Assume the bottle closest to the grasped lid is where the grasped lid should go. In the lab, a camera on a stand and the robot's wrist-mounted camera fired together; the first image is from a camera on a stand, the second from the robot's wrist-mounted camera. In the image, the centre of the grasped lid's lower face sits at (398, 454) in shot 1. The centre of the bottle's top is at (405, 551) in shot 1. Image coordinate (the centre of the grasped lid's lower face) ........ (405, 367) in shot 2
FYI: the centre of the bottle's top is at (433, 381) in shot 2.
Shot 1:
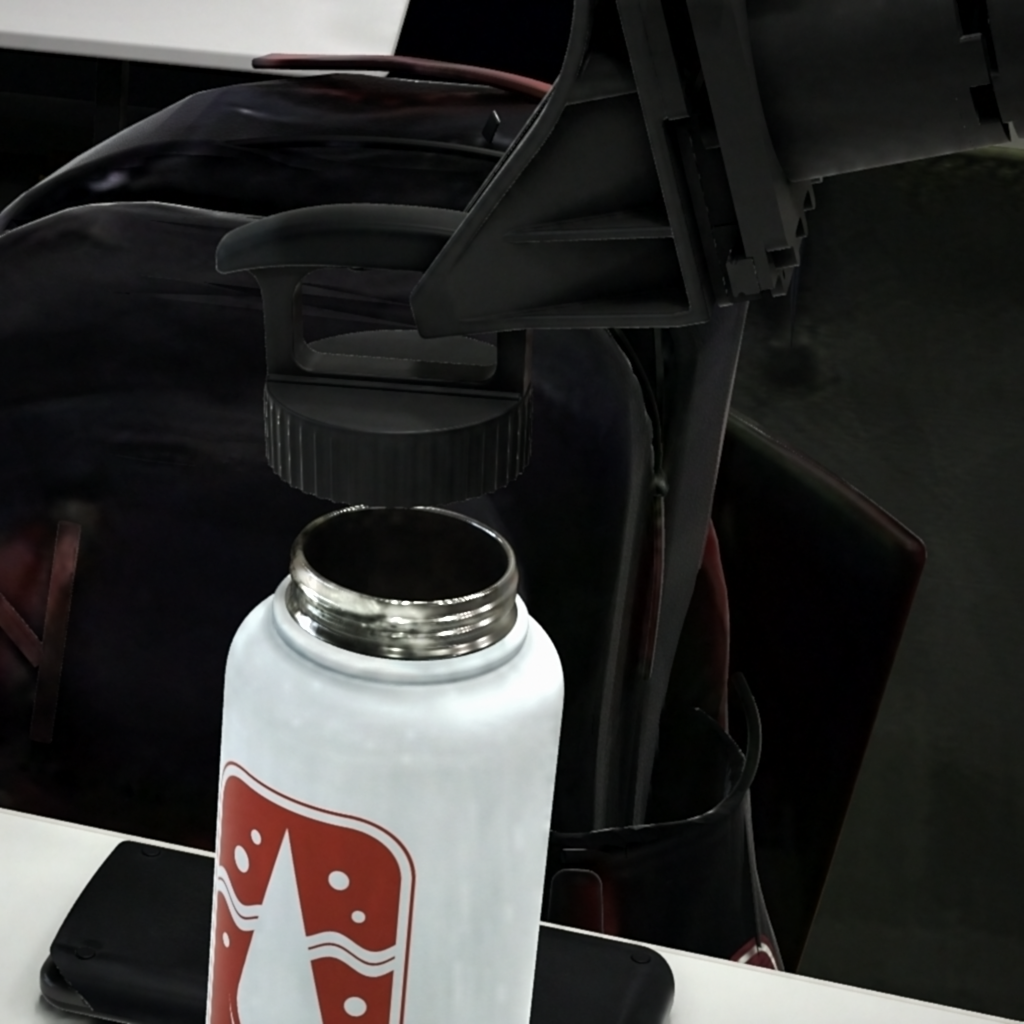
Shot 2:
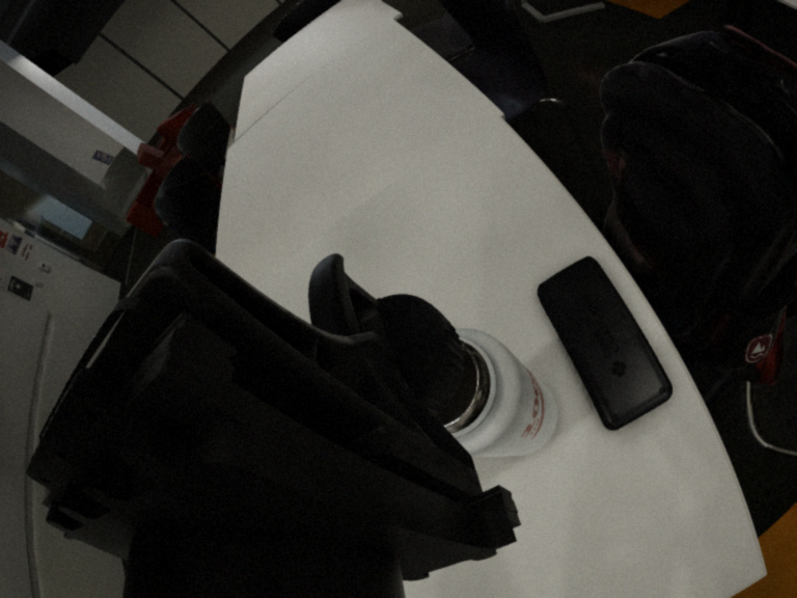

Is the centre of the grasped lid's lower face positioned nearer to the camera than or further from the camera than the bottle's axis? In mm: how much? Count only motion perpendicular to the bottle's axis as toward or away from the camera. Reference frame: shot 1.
Nearer, 1.1 mm

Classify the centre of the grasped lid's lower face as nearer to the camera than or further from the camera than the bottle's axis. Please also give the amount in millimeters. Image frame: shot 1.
Nearer, 1.1 mm

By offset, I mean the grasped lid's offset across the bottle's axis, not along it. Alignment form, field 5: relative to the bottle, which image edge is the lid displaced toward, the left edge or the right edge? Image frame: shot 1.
Left edge

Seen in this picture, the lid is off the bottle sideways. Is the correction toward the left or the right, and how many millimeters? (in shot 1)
Toward the right, 4.0 mm

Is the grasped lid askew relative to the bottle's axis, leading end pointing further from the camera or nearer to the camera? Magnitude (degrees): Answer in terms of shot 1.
Nearer, 2°

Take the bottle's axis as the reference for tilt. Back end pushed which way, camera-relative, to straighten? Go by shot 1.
Toward the camera.

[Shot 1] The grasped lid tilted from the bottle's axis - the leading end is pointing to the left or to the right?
Right

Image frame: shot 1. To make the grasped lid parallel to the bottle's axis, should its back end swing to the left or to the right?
Right
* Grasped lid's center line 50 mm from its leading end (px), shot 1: (398, 273)
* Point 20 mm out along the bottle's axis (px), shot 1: (411, 483)
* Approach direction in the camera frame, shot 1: [-0.09, 0.89, 0.45]
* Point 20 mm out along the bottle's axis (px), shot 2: (418, 374)
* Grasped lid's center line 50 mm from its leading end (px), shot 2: (348, 333)
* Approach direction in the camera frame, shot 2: [0.51, 0.37, 0.78]
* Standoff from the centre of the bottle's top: 28.6 mm
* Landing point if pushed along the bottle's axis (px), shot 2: (429, 377)
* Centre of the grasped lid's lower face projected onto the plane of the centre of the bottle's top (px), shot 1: (390, 551)
